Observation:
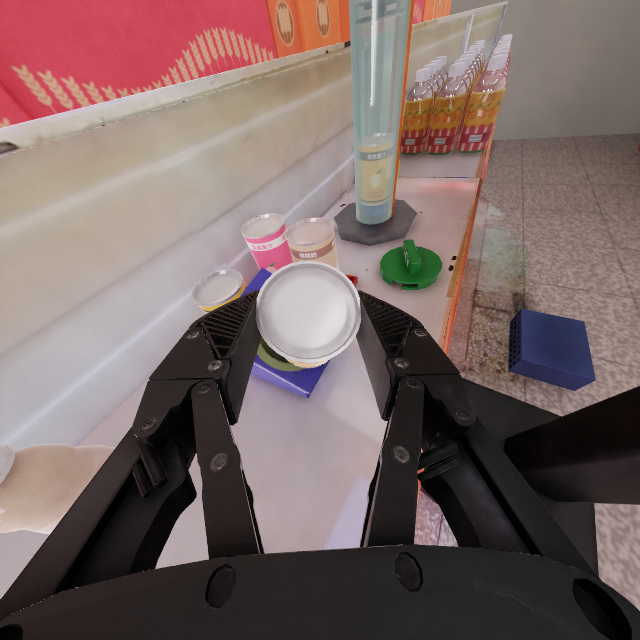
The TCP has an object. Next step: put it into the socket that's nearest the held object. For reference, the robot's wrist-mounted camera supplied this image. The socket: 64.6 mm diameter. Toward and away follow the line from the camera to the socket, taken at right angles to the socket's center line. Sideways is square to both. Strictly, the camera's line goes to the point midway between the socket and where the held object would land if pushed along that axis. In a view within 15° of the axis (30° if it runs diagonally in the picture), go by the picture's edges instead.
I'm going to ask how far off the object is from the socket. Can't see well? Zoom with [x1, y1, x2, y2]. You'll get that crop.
[230, 220, 400, 390]
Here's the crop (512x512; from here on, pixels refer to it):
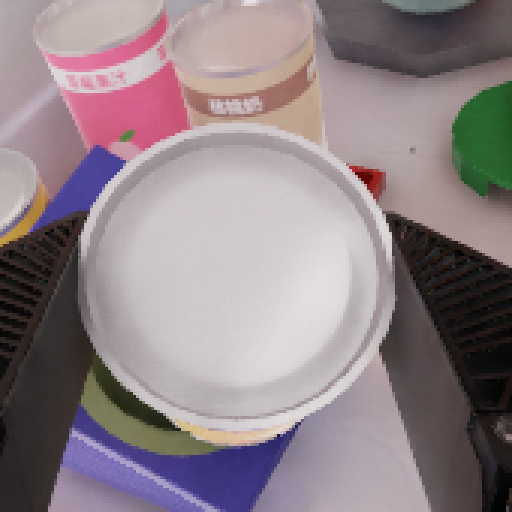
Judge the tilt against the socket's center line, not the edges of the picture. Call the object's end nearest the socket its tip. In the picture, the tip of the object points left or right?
right
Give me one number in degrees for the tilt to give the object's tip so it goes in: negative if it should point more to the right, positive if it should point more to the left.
+6.9°
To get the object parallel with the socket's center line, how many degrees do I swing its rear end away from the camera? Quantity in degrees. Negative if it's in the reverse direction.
7.0
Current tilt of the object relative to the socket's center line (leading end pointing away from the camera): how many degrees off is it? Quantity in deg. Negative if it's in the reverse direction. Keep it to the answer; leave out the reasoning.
7.0
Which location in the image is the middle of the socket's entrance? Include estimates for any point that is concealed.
(185, 333)
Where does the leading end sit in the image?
(236, 351)
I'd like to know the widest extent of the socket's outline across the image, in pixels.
195 px
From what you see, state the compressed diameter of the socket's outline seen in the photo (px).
186 px
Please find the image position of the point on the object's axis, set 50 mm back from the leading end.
(237, 317)
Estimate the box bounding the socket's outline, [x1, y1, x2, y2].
[85, 243, 278, 430]
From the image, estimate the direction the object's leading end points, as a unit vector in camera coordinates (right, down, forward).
[-0.05, 0.25, 0.97]
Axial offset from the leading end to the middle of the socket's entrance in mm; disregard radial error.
Can't tell exactly at this size: about 0 to 17 mm. A closer look would help.
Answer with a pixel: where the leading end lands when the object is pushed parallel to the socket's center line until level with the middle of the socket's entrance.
(233, 355)
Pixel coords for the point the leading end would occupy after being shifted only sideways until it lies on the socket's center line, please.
(186, 328)
